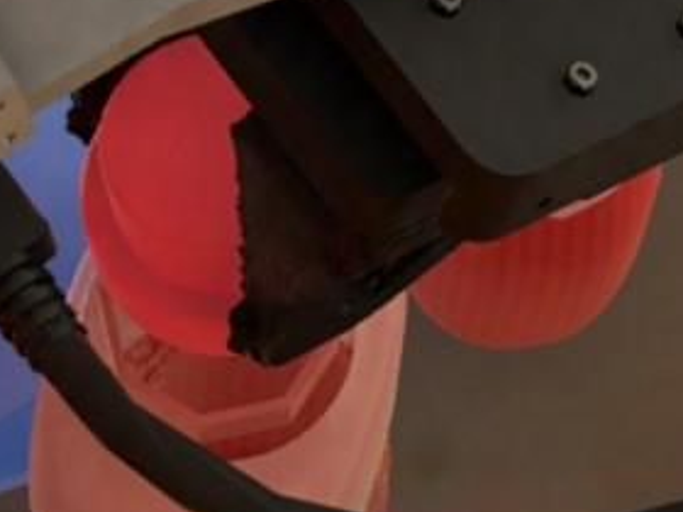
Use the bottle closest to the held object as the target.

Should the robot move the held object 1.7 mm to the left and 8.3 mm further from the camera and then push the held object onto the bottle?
No. That move goes the wrong way. Swing the held object's top 5.2 degrees to the right and 2.3 degrees nearer to the camera, pivoting on its leading end. Move the held object 1.7 mm to the left and 8.3 mm nearer to the camera. Then guide it straight on.
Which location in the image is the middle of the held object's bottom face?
x=233, y=217
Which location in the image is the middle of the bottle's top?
x=218, y=310
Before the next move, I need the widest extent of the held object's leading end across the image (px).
295
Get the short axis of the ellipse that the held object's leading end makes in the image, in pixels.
273
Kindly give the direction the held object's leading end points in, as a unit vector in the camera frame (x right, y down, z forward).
[0.09, 0.38, 0.92]
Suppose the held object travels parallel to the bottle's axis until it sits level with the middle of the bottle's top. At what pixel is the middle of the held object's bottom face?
x=232, y=247
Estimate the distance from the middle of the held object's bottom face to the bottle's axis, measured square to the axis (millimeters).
8.5
